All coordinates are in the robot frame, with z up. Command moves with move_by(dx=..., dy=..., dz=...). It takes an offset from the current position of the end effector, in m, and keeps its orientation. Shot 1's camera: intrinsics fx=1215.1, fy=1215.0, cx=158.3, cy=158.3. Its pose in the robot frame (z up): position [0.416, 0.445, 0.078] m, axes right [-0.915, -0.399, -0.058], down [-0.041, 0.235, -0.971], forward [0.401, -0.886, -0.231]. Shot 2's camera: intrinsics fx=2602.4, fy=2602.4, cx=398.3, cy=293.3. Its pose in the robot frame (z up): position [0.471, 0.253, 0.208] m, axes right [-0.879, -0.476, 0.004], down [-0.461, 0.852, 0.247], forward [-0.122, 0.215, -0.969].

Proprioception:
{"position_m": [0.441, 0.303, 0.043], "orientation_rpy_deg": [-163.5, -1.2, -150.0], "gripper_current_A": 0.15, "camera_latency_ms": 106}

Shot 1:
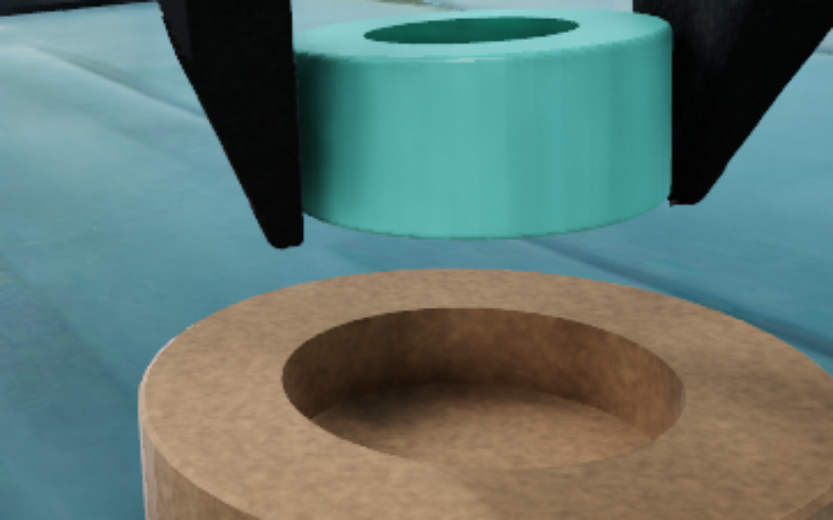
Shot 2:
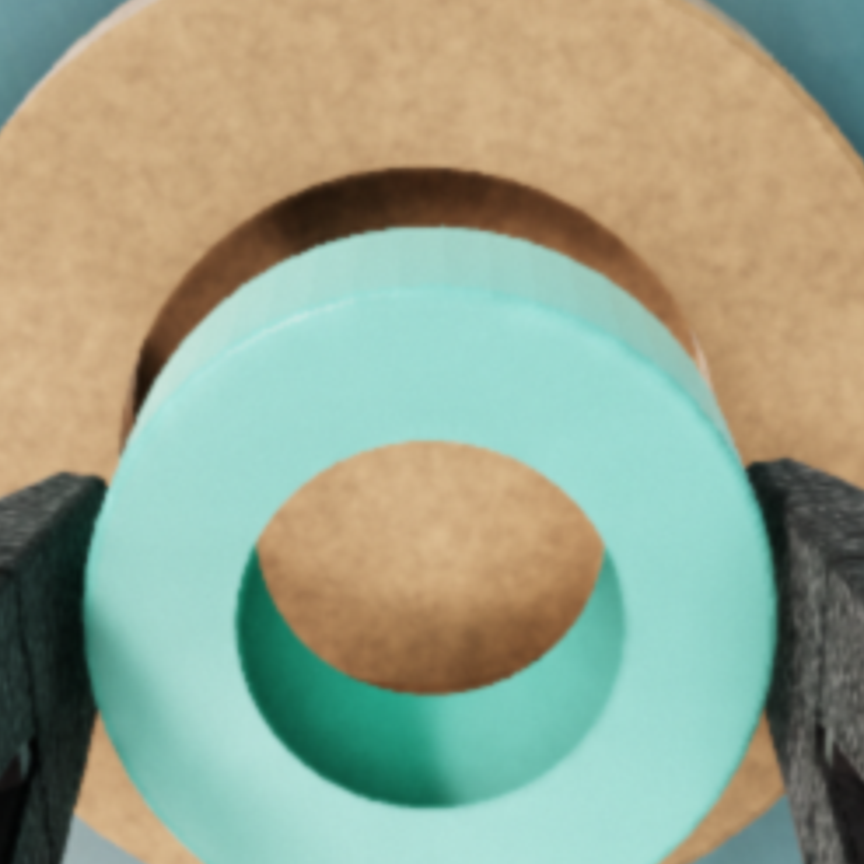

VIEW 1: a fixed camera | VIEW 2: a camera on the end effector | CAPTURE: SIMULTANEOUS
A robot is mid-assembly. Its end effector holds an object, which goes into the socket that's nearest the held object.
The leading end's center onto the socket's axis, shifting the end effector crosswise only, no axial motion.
move_by(dx=-0.001, dy=0.002, dz=0.000)

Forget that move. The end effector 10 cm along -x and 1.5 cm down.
move_by(dx=-0.100, dy=0.000, dz=-0.015)
